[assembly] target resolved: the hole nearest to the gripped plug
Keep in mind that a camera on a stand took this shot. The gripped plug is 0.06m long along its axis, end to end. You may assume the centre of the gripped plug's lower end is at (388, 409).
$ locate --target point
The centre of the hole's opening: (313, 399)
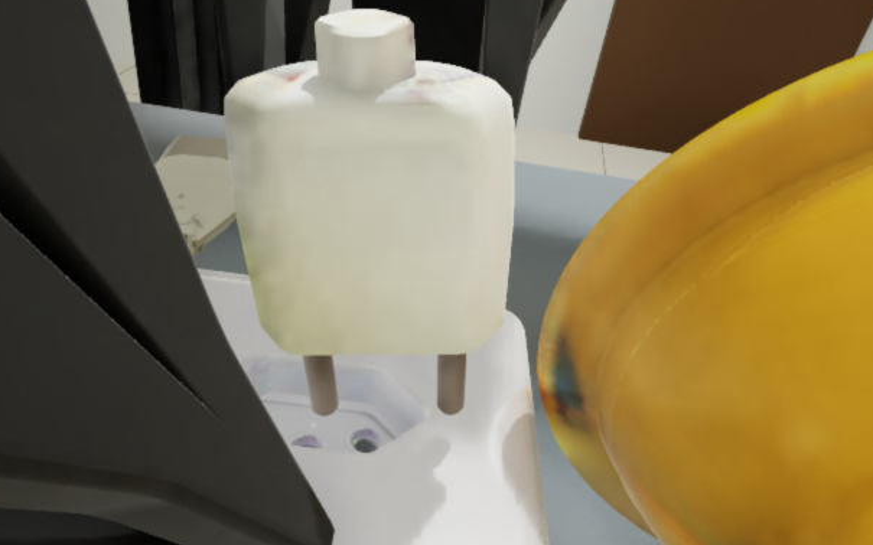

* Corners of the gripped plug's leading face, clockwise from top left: (315, 399), (461, 397), (463, 419), (311, 420)
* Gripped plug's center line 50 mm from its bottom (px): (369, 114)
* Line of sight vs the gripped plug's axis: 40°
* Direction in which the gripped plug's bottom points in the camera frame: [-0.01, 0.78, 0.63]
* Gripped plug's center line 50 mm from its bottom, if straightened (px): (426, 107)
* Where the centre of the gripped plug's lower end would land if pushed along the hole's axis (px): (385, 427)
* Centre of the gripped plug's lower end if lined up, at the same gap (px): (313, 381)
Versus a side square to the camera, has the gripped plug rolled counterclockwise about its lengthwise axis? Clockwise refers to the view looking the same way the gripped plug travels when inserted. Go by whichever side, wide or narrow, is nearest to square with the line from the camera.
No
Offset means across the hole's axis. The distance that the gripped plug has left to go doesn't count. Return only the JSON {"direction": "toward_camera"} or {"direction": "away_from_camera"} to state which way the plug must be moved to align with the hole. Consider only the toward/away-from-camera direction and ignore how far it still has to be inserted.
{"direction": "away_from_camera"}
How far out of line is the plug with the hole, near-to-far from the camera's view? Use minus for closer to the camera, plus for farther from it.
-5 mm
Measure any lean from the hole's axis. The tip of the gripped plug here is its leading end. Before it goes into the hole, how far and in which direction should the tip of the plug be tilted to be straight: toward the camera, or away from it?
3° toward the camera
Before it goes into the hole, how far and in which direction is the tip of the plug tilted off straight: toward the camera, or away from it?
3° away from the camera
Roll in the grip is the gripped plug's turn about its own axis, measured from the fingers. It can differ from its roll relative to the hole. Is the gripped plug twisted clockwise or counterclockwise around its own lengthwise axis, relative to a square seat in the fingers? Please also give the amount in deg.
Counterclockwise, 3°
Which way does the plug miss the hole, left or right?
right
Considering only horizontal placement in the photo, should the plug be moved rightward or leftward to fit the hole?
It should be moved leftward.
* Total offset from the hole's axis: 13 mm
